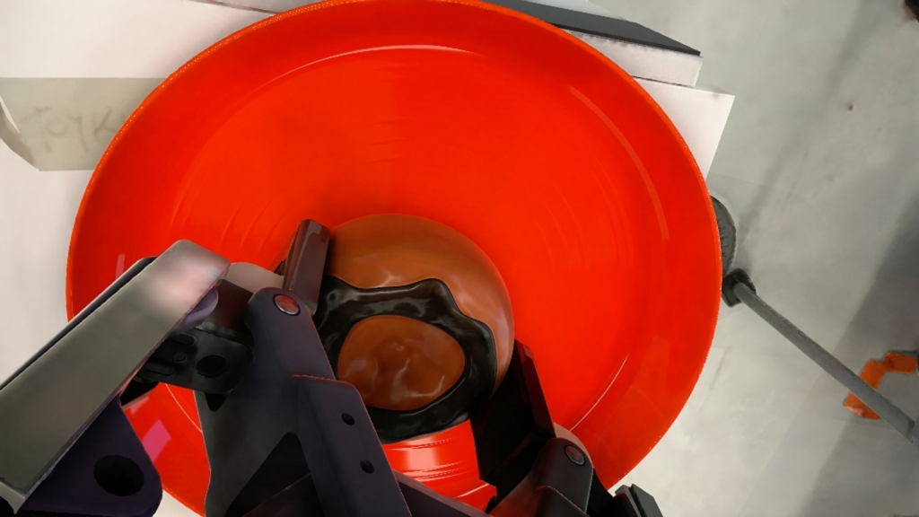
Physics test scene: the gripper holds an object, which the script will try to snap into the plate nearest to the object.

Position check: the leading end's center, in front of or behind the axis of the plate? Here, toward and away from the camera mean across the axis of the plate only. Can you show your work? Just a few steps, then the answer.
Leading end at [394, 314], plate at [408, 334]
Gap along the axis ≈ 7.3 mm
Pushed straight in, it lands at [393, 301]
Its miss has a component of 34.3 px toward the viewer
Scale that way ≈ 3.07 px/mm
Offset = 34.3 / 3.07 = 11.2 mm
Answer: In front

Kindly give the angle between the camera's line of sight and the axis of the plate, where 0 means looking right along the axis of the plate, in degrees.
32 deg

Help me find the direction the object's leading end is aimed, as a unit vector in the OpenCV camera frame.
[-0.13, -0.44, 0.89]
